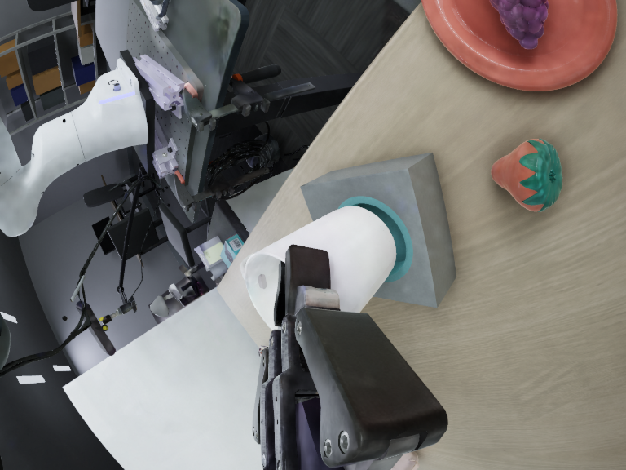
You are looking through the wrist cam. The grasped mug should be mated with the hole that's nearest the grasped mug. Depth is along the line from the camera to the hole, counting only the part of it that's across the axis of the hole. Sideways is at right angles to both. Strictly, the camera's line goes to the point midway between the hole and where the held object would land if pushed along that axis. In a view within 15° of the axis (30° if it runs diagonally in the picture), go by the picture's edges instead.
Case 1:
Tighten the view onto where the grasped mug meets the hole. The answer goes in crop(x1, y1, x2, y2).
crop(300, 140, 470, 310)
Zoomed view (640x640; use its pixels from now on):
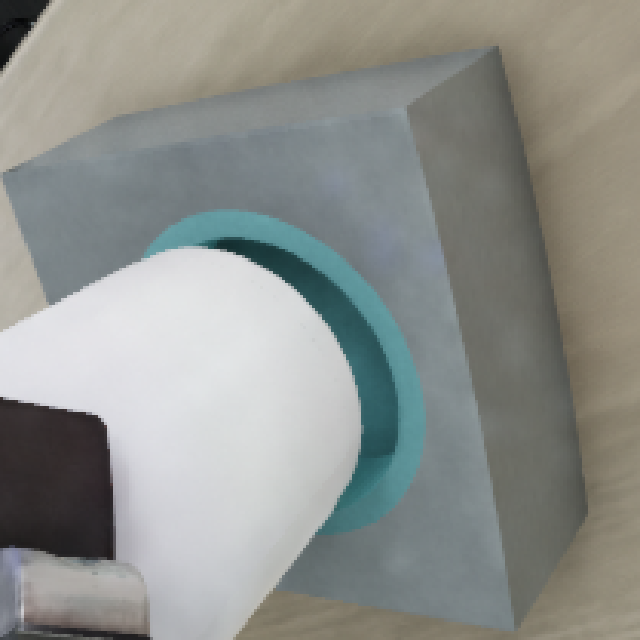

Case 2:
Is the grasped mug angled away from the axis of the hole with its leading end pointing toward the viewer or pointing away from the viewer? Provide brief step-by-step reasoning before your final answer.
Leading end at [224, 394]
30 mm back along its center line: [140, 467]
If it were straight, that would be at [132, 470]
The difference has a component of 8.1 px toward the viewer
At about 3.09 px/mm, that's 8.1 / 3.09 = 2.6 mm
Its back end leans asin(2.6 / 30) = 5° that way, so its leading end points away from the viewer
Answer: away

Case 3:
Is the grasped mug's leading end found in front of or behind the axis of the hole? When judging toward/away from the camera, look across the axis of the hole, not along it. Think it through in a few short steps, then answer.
Leading end at [224, 394], hole at [265, 382]
Gap along the axis ≈ 19.0 mm
Pushed straight in, it lands at [274, 352]
Its miss has a component of 25.4 px toward the viewer
Scale that way ≈ 3.16 px/mm
Offset = 25.4 / 3.16 = 8.0 mm
Answer: in front

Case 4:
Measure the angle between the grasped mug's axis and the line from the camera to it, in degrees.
43°

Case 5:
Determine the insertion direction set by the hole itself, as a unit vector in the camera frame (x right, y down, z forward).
[0.68, -0.45, 0.58]

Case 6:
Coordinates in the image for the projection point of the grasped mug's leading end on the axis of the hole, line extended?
[216, 424]
